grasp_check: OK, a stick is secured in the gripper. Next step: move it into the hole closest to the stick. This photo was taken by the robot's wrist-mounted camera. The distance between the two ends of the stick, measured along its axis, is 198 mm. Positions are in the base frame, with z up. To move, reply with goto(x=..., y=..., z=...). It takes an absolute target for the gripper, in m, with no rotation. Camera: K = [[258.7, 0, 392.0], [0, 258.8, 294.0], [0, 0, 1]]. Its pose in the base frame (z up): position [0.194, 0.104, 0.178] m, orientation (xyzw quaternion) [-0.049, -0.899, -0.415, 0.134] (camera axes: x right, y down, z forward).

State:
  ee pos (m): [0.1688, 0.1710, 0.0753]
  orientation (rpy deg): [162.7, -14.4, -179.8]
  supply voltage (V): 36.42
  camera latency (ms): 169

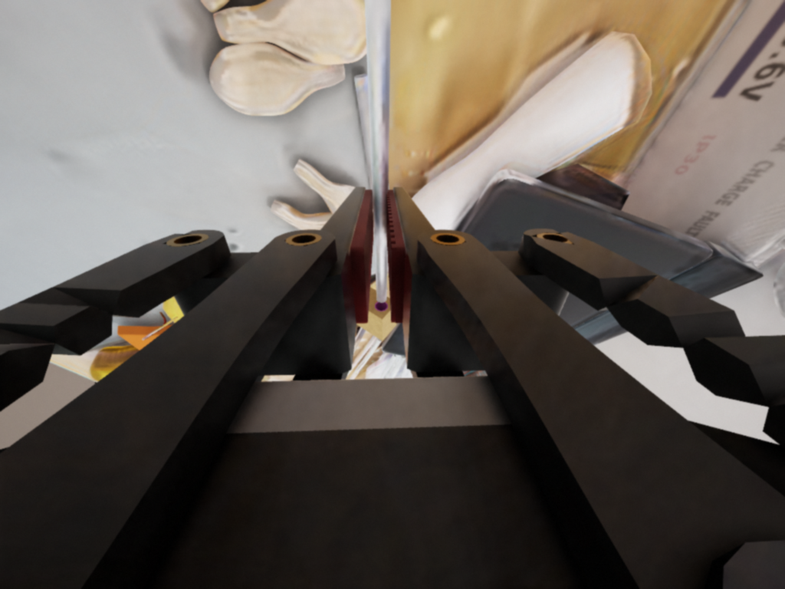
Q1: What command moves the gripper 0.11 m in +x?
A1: goto(x=0.2788, y=0.1710, z=0.0753)

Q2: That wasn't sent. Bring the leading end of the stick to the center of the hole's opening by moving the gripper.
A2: goto(x=0.1685, y=0.1820, z=0.0730)
